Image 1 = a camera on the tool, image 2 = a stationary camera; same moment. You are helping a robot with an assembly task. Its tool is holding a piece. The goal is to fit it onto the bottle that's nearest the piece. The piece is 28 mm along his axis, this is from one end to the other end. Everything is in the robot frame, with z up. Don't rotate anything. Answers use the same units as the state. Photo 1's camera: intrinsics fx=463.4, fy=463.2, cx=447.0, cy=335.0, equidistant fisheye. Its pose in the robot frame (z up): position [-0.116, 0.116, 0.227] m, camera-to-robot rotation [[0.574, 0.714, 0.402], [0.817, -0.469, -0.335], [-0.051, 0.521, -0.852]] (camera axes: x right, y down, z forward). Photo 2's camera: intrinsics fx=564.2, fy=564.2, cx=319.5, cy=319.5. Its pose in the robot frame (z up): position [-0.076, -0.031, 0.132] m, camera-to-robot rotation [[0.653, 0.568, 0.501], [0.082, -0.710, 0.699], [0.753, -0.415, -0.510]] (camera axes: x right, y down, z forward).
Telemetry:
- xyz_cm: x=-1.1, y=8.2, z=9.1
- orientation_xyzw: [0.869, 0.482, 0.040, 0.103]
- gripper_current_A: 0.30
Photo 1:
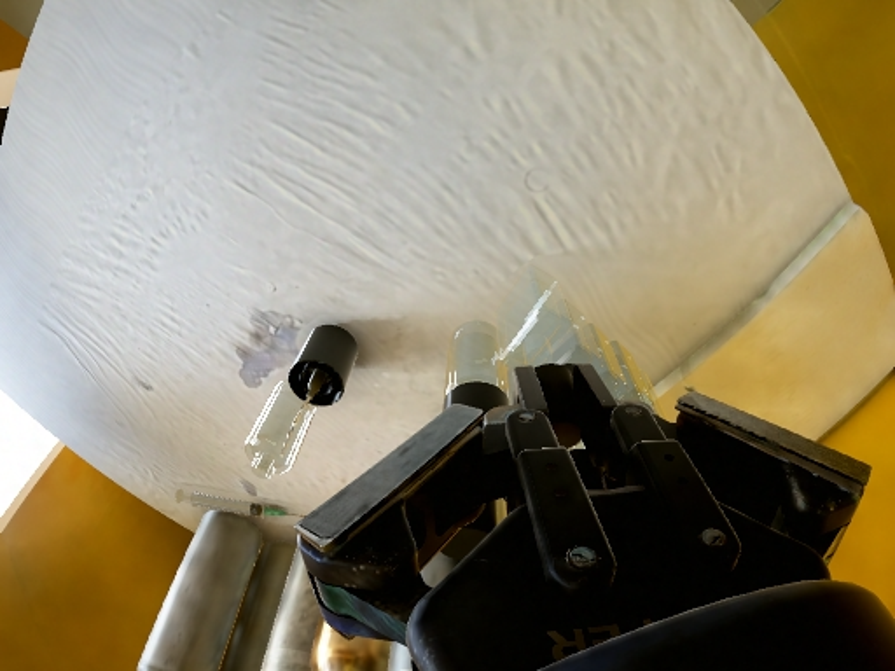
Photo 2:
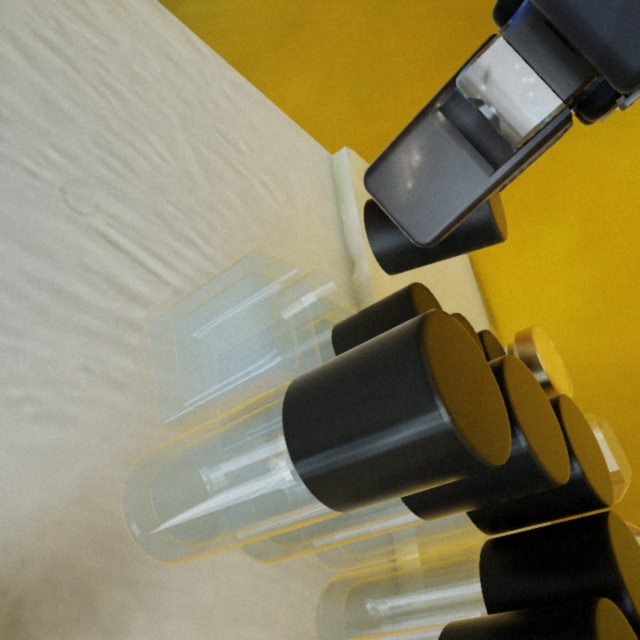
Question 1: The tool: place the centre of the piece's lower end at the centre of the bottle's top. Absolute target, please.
x=-0.8, y=7.9, z=7.1
